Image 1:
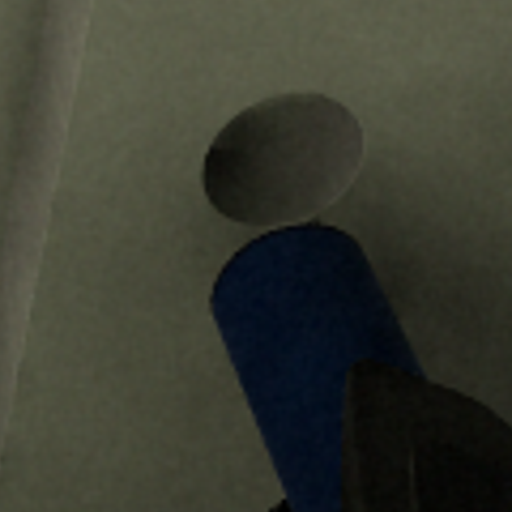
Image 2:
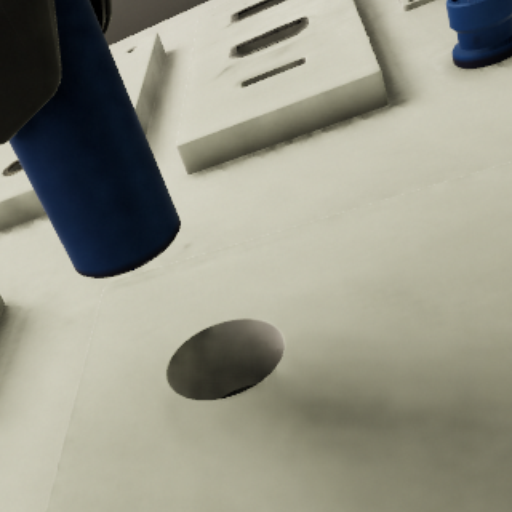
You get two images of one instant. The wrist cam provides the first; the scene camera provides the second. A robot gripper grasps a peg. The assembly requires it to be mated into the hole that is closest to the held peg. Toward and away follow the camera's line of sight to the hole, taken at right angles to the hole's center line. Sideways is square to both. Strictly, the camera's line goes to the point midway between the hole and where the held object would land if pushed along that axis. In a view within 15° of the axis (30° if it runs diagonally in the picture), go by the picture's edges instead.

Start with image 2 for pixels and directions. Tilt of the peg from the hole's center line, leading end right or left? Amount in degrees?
1° left

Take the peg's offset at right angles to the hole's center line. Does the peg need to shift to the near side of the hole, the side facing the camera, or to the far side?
near

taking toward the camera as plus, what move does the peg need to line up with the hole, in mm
+3.6 mm

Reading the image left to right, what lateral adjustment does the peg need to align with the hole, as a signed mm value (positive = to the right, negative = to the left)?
+5.6 mm

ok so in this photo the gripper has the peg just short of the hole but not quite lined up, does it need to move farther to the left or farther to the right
farther to the right

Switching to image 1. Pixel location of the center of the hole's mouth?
(284, 162)

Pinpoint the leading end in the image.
(288, 284)

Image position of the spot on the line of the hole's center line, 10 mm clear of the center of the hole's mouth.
(312, 223)

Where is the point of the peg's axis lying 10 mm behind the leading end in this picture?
(320, 354)

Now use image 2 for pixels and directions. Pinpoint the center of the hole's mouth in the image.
(223, 357)

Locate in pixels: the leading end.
(127, 245)

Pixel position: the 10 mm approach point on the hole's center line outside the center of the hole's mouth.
(200, 304)

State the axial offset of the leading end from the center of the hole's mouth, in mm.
21.3

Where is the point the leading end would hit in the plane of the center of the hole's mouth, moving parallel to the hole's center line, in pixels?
(182, 359)

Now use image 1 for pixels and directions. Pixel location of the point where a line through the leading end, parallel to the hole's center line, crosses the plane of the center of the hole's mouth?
(229, 148)
